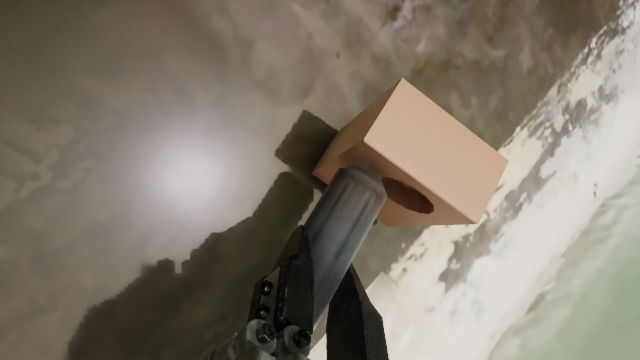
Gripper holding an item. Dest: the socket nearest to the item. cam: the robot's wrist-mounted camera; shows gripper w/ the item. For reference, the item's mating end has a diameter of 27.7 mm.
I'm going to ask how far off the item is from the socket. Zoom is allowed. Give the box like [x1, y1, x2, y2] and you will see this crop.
[290, 90, 500, 300]
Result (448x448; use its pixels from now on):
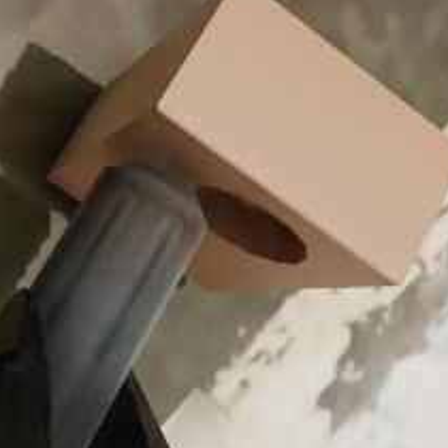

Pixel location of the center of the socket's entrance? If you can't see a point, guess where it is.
(241,225)

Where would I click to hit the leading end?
(162,185)

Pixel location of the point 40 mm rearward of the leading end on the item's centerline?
(70,336)

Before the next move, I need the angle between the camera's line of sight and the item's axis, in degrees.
71 deg

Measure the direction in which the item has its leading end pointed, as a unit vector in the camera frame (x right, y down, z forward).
[0.52, -0.81, 0.26]

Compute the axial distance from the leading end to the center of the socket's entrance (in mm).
3 mm

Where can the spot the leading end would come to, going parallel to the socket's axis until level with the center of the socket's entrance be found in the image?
(168,176)

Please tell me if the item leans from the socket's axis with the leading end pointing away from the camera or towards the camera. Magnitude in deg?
0 deg

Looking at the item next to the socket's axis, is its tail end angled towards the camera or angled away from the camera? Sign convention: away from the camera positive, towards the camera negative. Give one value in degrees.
0

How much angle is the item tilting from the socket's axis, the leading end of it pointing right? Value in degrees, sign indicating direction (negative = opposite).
0

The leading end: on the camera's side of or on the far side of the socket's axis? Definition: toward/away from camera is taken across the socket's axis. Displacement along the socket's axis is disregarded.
camera's side

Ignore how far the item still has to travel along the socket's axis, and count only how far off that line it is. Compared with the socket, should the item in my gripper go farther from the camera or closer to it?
It should go farther from the camera.

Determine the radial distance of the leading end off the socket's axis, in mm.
20 mm
